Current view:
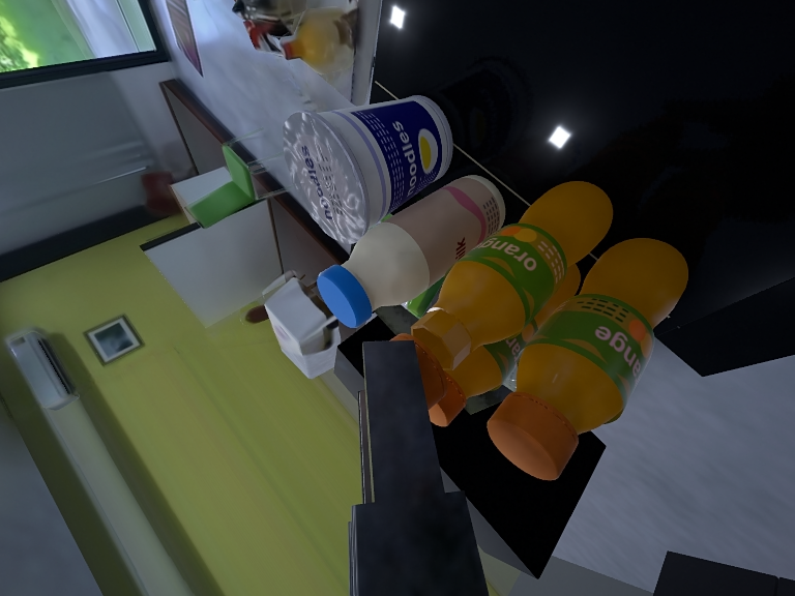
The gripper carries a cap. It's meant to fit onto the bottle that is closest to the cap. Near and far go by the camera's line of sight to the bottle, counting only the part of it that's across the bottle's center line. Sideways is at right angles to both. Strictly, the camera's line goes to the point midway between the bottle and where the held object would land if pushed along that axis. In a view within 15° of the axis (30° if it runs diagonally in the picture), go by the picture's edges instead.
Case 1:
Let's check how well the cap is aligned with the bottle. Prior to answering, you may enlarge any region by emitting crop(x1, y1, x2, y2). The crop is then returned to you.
crop(380, 300, 490, 410)
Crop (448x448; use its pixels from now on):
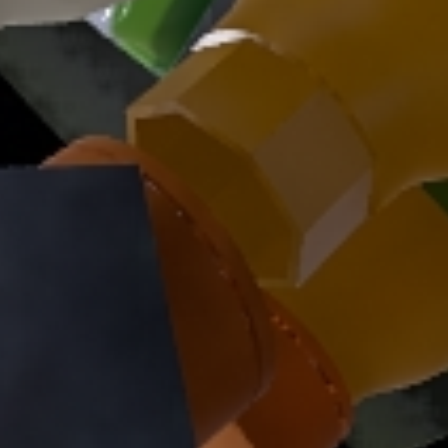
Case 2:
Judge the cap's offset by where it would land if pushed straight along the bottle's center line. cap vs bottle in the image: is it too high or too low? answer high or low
low
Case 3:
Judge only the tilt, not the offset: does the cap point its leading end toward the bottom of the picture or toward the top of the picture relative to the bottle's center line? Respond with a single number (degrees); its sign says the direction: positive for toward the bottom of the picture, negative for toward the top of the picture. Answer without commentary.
+5
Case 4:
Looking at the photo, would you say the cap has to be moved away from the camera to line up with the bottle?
Yes
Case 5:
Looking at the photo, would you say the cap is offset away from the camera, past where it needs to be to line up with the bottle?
No
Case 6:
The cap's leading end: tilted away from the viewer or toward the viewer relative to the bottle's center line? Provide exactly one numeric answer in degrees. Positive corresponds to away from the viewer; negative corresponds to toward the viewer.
+4
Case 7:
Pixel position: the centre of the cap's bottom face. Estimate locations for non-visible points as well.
(162, 267)
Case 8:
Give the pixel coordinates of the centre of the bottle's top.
(209, 197)
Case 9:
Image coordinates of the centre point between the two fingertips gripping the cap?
(10, 294)
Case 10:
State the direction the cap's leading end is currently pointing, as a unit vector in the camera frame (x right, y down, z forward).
[0.74, -0.43, 0.51]
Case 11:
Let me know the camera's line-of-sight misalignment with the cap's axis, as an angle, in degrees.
63
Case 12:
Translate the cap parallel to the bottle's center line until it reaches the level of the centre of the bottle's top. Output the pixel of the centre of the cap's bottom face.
(227, 205)
